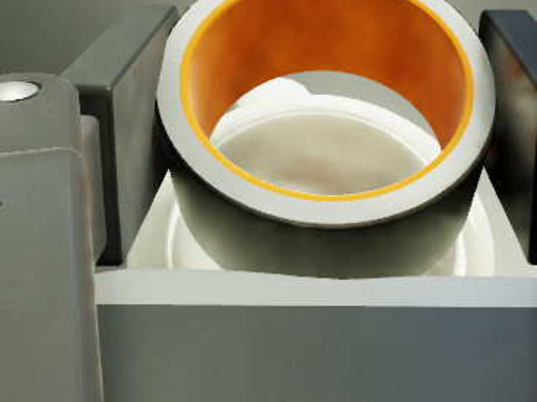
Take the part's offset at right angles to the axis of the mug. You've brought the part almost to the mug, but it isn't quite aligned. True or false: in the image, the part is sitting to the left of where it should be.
False
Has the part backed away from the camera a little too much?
Yes
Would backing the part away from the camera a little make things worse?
Yes
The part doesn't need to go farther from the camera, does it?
No, it doesn't.
